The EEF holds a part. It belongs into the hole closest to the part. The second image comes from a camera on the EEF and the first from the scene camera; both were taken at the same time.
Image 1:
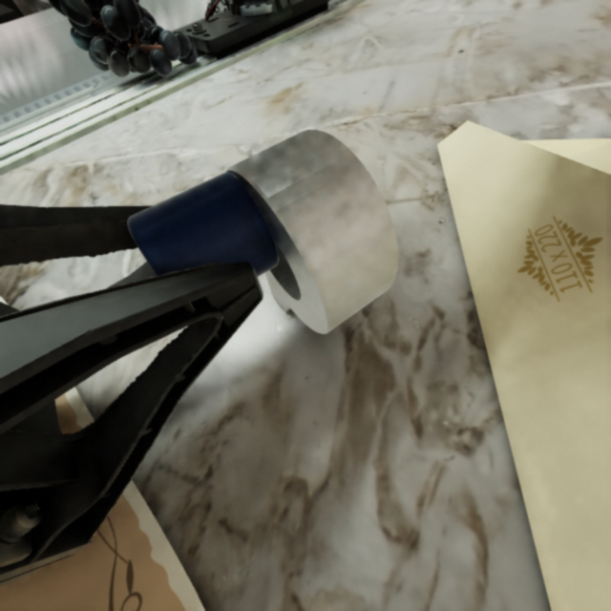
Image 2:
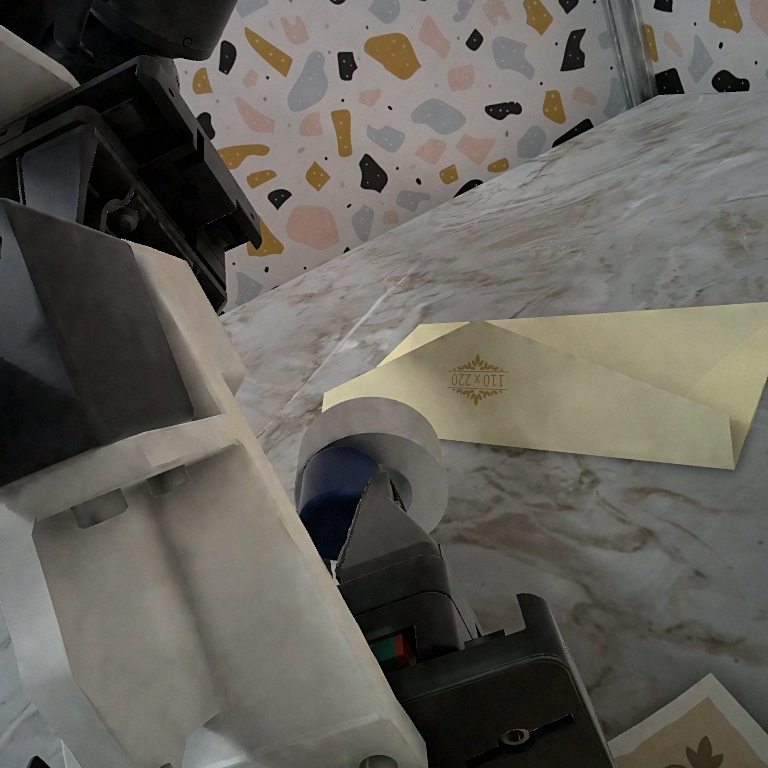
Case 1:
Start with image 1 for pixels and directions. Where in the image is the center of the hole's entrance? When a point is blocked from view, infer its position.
[273, 260]

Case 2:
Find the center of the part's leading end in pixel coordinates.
[251, 222]

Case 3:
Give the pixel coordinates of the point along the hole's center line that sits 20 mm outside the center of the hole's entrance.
[213, 297]

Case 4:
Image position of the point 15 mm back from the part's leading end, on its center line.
[200, 249]

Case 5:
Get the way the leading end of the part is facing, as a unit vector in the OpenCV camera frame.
[0.81, -0.53, 0.24]

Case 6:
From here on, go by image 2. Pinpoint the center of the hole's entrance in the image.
[372, 497]

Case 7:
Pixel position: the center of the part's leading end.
[343, 479]

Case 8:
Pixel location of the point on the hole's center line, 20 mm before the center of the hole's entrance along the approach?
[374, 537]

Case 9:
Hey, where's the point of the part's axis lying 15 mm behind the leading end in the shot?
[341, 507]

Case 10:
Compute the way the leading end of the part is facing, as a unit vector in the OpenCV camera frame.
[-0.04, -0.44, 0.90]

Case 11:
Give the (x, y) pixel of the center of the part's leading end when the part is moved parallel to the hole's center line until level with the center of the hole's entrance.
[343, 477]

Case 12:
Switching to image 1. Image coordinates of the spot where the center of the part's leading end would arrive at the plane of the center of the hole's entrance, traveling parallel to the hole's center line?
[254, 221]

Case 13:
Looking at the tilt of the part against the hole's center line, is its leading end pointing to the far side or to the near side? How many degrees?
far side, 1°

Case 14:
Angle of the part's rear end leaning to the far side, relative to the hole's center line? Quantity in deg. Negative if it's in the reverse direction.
-1

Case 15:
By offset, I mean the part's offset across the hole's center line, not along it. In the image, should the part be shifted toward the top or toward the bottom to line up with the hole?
Toward the bottom

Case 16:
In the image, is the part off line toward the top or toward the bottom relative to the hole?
Toward the top

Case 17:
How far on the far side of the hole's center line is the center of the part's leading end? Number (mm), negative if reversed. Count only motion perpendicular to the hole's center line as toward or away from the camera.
-4.6

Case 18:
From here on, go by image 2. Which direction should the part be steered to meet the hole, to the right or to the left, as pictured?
It should be steered to the right.

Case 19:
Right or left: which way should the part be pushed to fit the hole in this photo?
It should be pushed to the right.
